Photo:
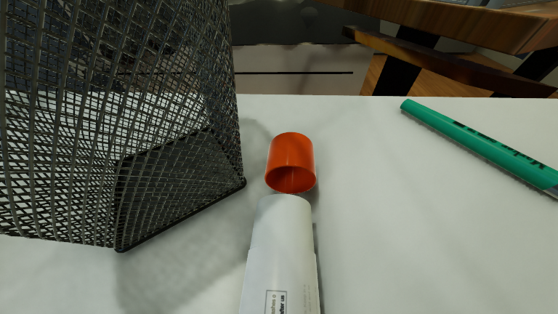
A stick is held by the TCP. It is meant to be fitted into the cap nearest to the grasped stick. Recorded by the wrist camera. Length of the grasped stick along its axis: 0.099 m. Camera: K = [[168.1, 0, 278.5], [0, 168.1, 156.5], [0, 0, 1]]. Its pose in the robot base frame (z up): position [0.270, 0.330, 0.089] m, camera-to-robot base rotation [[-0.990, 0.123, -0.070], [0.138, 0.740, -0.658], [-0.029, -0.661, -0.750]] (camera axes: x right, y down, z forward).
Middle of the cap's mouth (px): x=290, y=181
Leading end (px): x=283, y=207
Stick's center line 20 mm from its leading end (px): x=281, y=256
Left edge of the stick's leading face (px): x=257, y=206
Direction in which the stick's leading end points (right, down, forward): [0.06, -0.74, 0.67]
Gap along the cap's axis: 15.6 mm
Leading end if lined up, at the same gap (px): x=289, y=209
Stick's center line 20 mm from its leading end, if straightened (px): x=280, y=257
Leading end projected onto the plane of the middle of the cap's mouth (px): x=285, y=179
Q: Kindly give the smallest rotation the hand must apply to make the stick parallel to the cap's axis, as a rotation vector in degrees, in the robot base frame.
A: [-1, 0, -1]
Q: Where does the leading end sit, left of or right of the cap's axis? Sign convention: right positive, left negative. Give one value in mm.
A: -2.6
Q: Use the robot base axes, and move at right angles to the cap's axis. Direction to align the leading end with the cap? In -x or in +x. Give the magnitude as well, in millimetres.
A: 2.5 mm -x
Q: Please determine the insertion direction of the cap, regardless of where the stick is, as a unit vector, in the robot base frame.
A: [-0.21, -0.98, 0.00]
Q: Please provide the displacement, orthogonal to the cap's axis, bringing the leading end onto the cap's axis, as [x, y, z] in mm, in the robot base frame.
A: [-2.5, 0.5, -1.8]
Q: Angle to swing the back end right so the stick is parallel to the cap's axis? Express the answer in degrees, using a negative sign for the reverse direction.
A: -1
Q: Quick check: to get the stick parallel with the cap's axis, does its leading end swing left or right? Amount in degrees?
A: 1° right
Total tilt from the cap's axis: 2°
